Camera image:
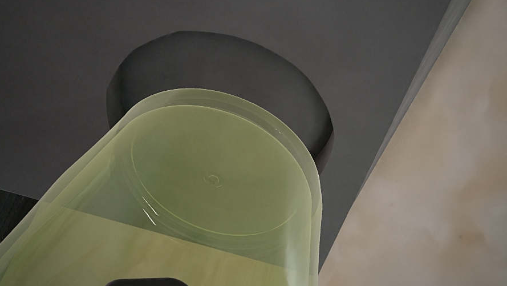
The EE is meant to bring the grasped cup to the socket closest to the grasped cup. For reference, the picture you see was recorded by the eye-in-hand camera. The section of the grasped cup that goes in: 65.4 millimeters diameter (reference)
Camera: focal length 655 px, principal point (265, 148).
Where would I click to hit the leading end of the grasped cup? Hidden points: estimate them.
(217, 172)
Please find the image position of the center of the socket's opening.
(217, 130)
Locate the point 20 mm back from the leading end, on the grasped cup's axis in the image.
(195, 221)
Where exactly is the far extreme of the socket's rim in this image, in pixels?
(194, 203)
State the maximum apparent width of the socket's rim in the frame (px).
233
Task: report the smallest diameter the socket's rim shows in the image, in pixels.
169
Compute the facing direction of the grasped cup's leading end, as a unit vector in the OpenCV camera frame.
[0.24, -0.64, 0.73]
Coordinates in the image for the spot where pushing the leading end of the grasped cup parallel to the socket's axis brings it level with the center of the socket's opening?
(221, 156)
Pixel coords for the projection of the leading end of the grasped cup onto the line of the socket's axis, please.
(212, 146)
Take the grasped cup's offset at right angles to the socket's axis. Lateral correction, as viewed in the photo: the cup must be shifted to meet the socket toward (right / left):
Left
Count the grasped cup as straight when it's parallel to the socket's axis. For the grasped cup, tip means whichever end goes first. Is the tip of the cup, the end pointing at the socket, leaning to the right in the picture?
Yes
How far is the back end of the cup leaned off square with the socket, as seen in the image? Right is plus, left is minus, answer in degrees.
-4°
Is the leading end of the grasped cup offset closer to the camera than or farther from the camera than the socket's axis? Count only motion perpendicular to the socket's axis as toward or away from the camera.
Farther
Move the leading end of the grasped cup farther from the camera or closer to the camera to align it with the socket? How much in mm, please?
9.5 mm closer
